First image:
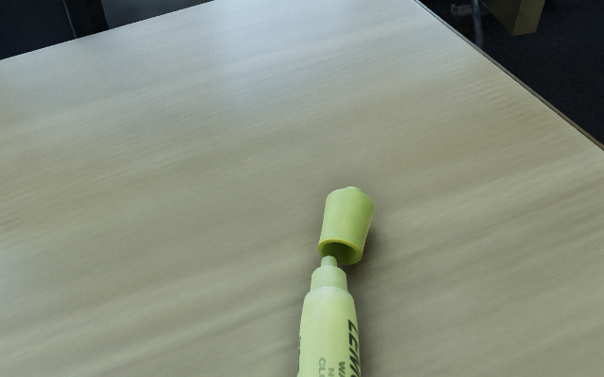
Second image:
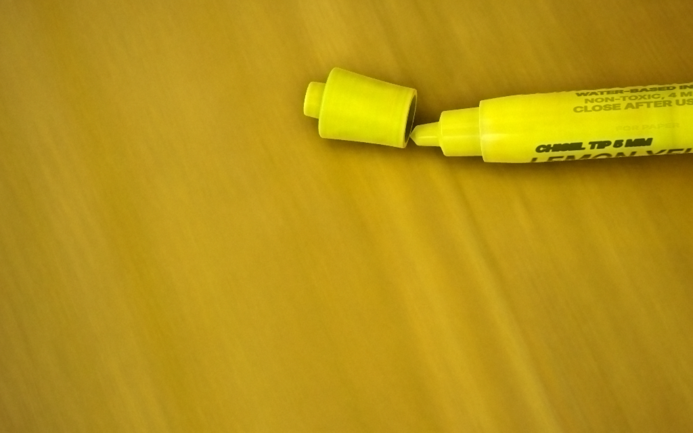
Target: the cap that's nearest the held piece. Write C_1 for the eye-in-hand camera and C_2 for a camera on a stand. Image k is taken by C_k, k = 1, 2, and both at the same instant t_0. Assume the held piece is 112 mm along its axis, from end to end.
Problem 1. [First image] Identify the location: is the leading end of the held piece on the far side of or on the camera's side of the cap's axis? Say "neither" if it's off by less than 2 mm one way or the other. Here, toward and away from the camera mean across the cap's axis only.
Far side

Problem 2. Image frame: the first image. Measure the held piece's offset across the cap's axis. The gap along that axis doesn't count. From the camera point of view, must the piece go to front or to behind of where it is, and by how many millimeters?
To front, 3.0 mm

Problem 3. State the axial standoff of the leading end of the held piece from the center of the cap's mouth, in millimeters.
0.7 mm

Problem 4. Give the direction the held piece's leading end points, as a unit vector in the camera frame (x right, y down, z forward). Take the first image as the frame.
[0.05, -0.64, 0.76]

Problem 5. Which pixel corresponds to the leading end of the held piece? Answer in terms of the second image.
x=409, y=136

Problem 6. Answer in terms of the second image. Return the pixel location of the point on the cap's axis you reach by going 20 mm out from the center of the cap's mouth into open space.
x=485, y=133

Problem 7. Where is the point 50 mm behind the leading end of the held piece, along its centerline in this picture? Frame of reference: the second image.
x=602, y=123

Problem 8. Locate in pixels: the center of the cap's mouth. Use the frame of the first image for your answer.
x=339, y=252

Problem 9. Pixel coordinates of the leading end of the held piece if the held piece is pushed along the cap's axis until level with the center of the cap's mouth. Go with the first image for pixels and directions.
x=329, y=254

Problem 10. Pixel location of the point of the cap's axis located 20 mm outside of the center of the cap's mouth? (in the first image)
x=327, y=304

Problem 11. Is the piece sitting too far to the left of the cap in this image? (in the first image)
Yes

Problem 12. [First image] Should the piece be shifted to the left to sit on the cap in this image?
No

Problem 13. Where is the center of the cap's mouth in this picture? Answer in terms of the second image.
x=410, y=118

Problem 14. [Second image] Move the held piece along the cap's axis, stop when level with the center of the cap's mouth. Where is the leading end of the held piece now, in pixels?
x=406, y=135

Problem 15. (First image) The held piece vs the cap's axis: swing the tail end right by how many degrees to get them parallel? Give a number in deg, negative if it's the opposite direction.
-10

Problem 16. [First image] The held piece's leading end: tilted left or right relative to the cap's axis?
Left

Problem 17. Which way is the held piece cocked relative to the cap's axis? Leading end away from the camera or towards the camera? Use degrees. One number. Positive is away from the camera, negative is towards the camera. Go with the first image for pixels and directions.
+11

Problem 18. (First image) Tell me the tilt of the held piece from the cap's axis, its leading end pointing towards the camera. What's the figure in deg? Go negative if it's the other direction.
-11

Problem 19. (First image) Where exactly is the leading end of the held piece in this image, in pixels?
x=329, y=256

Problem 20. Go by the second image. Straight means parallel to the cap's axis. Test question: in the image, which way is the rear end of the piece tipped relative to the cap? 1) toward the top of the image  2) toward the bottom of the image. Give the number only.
1

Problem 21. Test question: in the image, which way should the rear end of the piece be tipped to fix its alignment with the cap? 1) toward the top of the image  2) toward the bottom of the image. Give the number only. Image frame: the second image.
2
